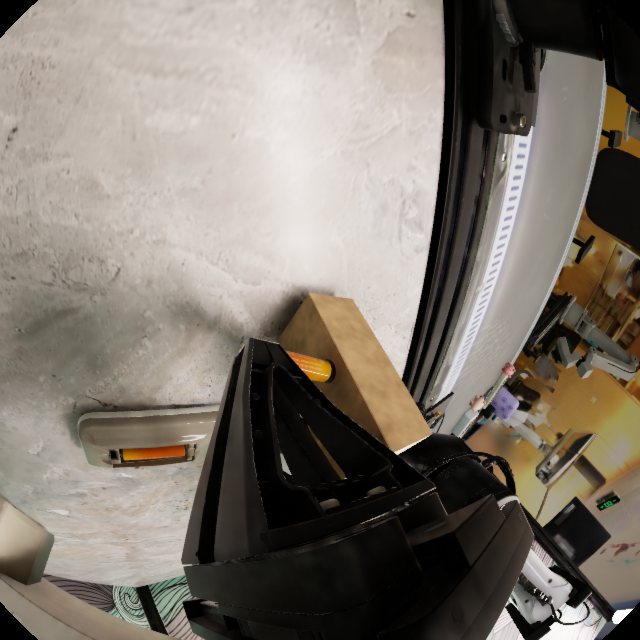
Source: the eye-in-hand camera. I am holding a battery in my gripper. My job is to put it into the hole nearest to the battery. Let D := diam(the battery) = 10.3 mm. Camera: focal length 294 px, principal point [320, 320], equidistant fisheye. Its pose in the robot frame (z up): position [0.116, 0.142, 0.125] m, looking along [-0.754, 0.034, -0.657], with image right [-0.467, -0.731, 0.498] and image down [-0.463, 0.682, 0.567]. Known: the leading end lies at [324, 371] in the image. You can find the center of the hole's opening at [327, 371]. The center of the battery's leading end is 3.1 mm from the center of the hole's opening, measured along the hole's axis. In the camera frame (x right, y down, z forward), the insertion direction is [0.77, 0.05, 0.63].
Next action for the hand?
Swing the battery's tail end 12° toward the bottom of the picture and 2° to the far side, pivoting on its leading end. Move the battery 1.6 mm to the far side. Then push it straight in.

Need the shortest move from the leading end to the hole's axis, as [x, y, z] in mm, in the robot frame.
[-0.6, 1.0, -1.2]

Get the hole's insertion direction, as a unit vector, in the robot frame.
[-0.86, -0.51, 0.00]

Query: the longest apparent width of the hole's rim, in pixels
24 px

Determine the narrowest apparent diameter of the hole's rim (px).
16 px

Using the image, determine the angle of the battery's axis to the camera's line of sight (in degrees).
49°

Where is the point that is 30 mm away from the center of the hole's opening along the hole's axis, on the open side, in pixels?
[274, 374]

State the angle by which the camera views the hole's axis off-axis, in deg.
49°

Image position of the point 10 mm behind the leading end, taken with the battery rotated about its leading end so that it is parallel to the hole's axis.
[308, 372]

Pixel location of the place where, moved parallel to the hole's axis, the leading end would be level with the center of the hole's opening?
[329, 371]
